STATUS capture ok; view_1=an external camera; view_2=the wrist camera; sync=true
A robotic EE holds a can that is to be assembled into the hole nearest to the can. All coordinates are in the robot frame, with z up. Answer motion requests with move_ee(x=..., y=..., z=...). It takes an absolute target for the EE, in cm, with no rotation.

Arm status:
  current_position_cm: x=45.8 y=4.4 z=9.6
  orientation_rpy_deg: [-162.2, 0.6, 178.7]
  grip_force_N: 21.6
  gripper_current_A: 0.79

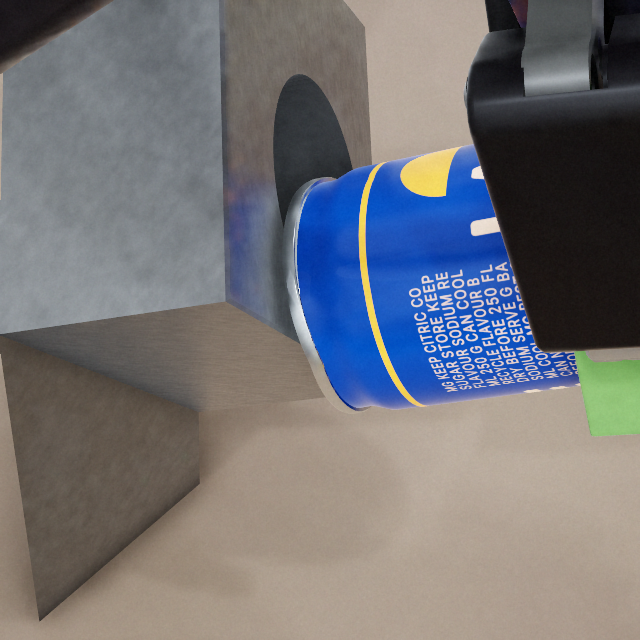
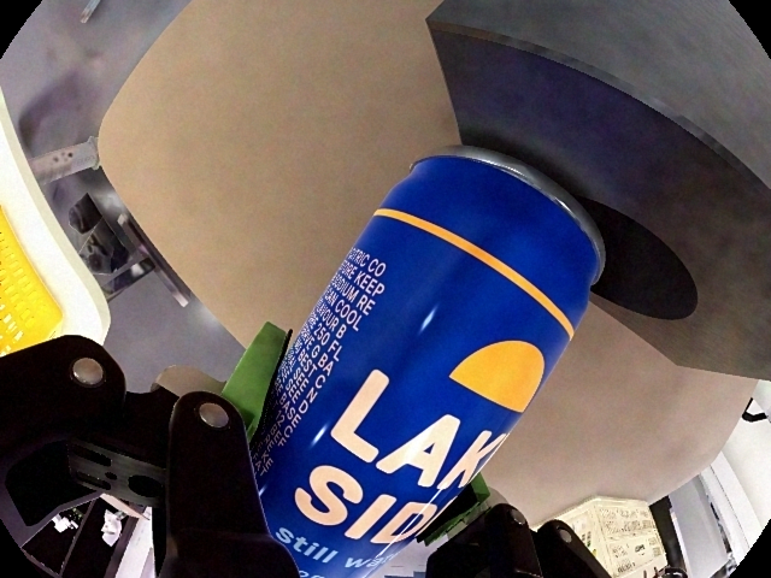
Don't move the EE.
move_ee(x=45.8, y=4.4, z=9.6)
